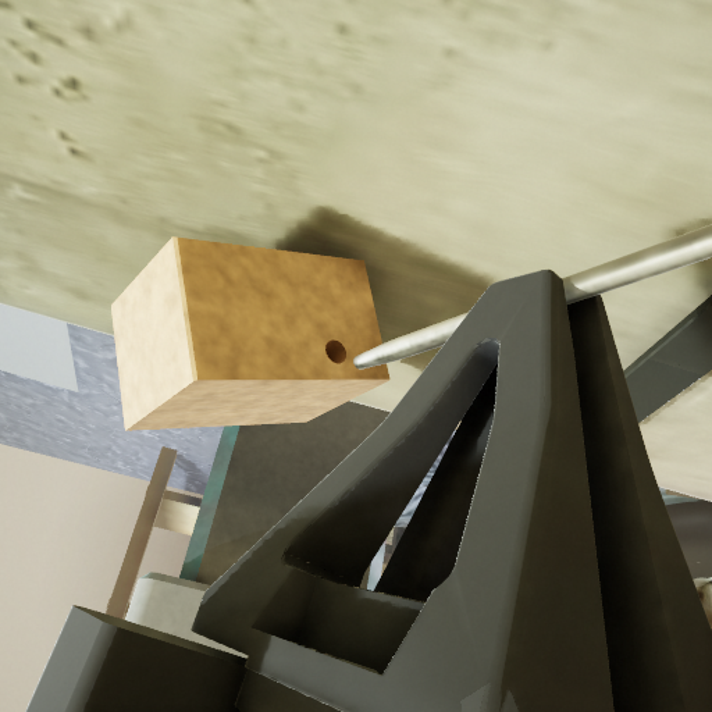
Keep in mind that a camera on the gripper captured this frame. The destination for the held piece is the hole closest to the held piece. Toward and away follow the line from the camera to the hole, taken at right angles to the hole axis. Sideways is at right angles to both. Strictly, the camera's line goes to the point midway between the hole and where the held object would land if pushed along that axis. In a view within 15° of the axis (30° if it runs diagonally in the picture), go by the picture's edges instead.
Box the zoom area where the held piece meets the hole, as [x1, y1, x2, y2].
[320, 280, 470, 430]
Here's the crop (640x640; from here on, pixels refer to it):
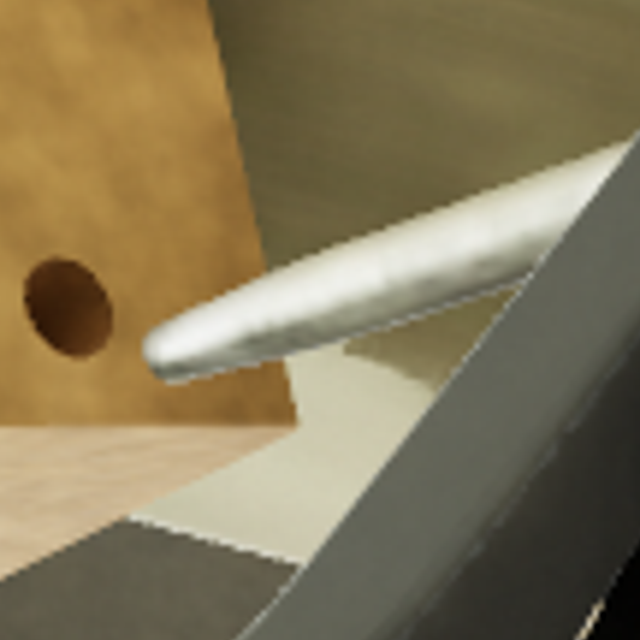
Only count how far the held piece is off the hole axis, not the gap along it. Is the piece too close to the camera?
No.
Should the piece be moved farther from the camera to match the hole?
No
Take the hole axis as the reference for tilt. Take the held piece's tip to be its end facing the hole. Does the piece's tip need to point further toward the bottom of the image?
Yes
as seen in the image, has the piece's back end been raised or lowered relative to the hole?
it's been lowered.
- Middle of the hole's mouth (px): (69, 307)
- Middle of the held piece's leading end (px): (167, 354)
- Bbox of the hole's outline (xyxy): [24, 257, 113, 358]
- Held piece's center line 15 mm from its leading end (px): (357, 287)
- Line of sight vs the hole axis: 42 deg
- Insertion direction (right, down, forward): [-0.59, 0.34, 0.73]
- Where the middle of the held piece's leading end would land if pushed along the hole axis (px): (146, 365)
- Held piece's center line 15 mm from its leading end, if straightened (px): (345, 255)
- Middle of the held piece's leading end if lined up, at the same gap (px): (89, 295)
